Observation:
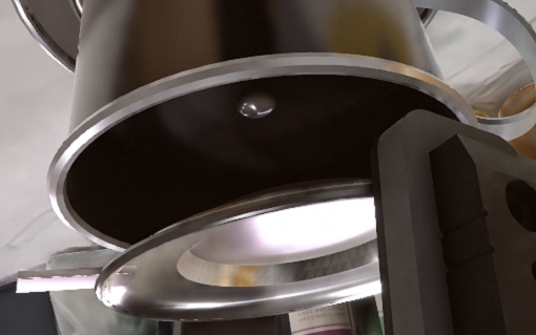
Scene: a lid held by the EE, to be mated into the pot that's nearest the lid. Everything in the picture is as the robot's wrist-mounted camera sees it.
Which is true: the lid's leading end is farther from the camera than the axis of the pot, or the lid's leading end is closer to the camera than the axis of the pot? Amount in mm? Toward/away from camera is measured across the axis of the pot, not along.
6.6 mm farther
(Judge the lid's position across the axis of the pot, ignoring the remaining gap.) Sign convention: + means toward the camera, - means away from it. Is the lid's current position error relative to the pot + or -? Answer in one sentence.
The error is -.
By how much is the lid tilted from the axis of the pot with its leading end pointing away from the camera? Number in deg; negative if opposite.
-3
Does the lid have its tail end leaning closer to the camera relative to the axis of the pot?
no
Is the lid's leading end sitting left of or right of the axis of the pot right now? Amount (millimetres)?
3.5 mm right
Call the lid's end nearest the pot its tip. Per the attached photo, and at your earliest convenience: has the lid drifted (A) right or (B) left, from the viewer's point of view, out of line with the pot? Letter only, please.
A
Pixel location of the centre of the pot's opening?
(276, 194)
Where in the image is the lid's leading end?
(299, 221)
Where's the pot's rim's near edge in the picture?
(253, 80)
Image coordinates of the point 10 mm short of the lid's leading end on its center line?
(309, 273)
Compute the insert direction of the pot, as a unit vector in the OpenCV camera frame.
[-0.17, -0.87, 0.46]
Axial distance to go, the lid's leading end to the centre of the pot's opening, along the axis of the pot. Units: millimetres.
3.5 mm
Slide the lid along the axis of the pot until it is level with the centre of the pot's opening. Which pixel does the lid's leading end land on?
(297, 205)
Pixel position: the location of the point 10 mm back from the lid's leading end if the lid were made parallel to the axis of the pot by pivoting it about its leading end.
(308, 272)
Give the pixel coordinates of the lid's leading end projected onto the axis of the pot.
(278, 211)
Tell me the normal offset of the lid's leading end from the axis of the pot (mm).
7.5
